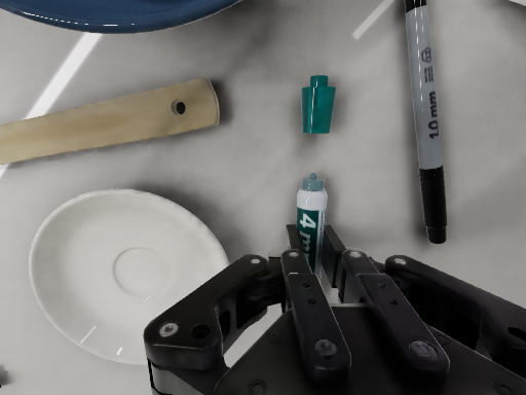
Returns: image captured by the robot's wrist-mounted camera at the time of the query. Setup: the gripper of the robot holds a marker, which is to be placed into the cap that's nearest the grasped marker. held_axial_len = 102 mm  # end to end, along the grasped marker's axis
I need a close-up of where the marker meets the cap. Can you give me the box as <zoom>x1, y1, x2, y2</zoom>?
<zoom>250, 110, 420, 280</zoom>
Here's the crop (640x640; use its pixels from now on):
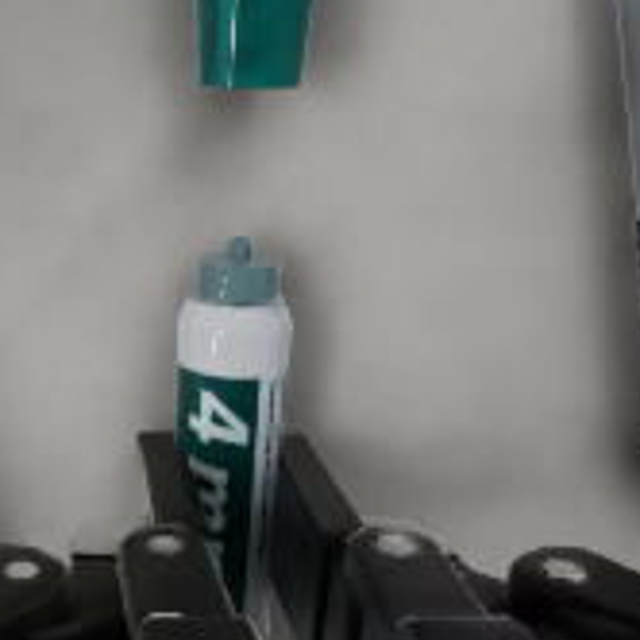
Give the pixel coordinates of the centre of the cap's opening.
(248,85)
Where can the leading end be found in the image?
(239,235)
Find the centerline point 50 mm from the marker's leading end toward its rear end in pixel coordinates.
(221,534)
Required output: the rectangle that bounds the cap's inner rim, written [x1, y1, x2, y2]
[203, 82, 296, 88]
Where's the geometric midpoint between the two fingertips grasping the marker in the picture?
(216,485)
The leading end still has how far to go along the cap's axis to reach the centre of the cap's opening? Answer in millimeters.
22.4 mm
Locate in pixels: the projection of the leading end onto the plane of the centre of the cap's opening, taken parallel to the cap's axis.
(248,84)
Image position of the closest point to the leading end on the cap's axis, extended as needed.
(239,239)
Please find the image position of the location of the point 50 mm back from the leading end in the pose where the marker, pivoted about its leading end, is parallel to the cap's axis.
(222,531)
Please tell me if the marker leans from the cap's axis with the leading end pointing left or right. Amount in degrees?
0°
